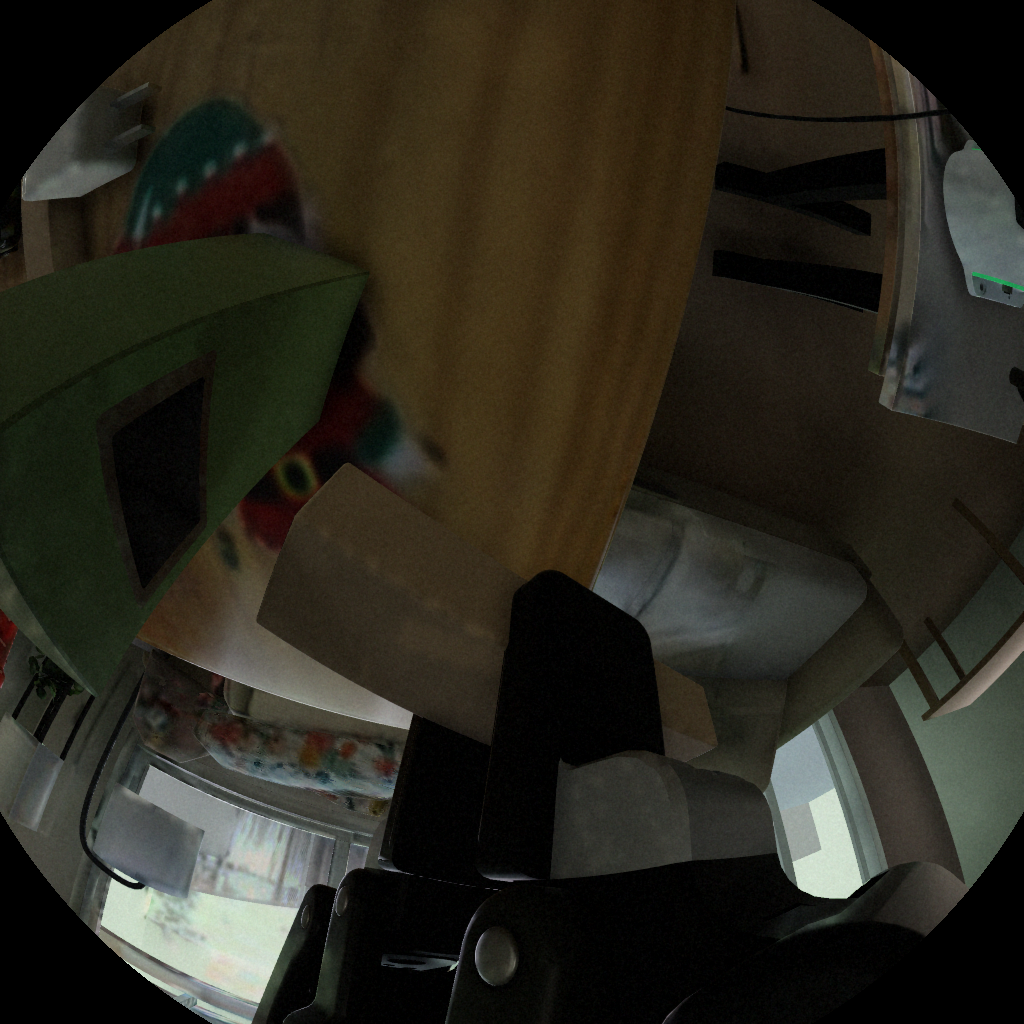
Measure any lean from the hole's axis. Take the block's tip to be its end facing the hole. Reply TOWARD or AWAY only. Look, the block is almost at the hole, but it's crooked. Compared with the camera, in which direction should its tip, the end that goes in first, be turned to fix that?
AWAY
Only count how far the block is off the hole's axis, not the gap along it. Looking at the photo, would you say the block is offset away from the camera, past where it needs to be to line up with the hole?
Yes
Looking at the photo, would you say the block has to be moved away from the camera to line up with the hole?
No
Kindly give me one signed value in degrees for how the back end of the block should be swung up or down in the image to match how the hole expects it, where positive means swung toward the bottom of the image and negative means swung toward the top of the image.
-8°
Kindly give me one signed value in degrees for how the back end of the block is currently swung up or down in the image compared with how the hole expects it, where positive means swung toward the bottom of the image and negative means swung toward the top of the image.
+8°
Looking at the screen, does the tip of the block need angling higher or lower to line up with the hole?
Lower
